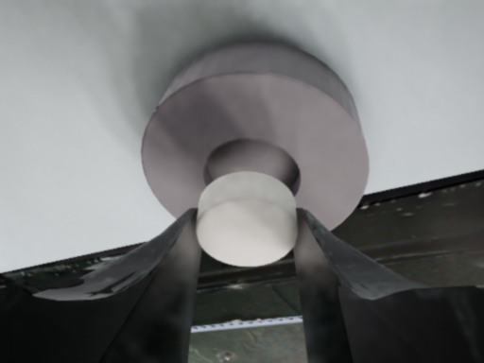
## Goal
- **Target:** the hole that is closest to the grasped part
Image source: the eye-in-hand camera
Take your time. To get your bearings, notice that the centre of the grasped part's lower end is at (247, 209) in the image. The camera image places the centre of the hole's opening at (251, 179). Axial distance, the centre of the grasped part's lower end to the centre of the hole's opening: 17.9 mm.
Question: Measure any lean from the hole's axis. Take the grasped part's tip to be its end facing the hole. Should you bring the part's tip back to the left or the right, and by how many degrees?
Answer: The right, 5°
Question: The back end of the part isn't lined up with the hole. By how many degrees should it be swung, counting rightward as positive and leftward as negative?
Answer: -5°
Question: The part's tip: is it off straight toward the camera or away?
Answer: Away, by 2°.
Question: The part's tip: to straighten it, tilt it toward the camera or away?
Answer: Toward, by 2°.
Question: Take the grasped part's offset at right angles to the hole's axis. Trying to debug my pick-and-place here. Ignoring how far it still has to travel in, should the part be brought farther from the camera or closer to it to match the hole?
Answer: Closer
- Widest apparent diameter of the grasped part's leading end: 97 px
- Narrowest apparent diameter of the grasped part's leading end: 70 px
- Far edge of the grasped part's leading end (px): (242, 241)
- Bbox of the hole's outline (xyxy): [203, 138, 300, 212]
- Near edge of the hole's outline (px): (257, 139)
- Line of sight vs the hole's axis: 41°
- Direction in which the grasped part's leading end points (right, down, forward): [0.03, -0.64, 0.77]
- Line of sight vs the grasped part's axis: 44°
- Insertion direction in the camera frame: [0.12, -0.66, 0.74]
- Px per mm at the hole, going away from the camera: 1.6
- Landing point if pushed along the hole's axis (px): (251, 182)
